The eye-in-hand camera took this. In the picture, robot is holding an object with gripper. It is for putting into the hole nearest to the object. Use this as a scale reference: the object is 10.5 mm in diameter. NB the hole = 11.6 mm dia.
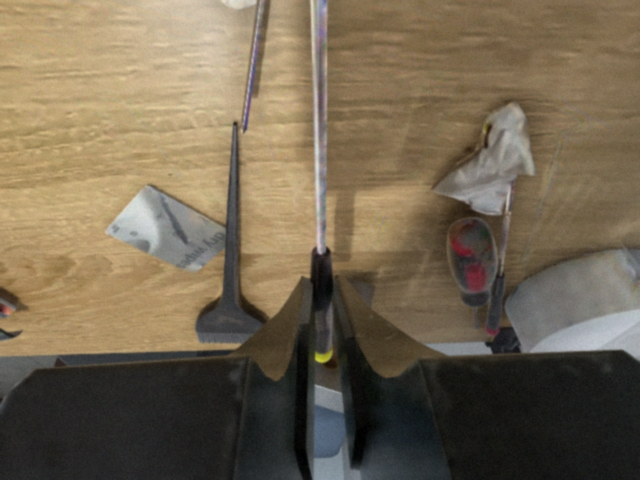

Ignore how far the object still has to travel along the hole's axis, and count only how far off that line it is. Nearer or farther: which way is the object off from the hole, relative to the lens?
Nearer
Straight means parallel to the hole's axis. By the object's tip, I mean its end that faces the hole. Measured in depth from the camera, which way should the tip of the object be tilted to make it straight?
Toward the camera
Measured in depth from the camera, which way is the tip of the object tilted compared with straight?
Away from the camera
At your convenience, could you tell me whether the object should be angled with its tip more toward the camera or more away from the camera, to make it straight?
Toward
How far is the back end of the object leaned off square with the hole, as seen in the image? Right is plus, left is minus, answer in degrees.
-7°
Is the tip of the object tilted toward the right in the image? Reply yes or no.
yes
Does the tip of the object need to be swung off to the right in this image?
No.
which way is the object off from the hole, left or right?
left
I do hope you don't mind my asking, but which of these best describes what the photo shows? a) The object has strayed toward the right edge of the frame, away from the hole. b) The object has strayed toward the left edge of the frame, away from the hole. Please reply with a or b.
b
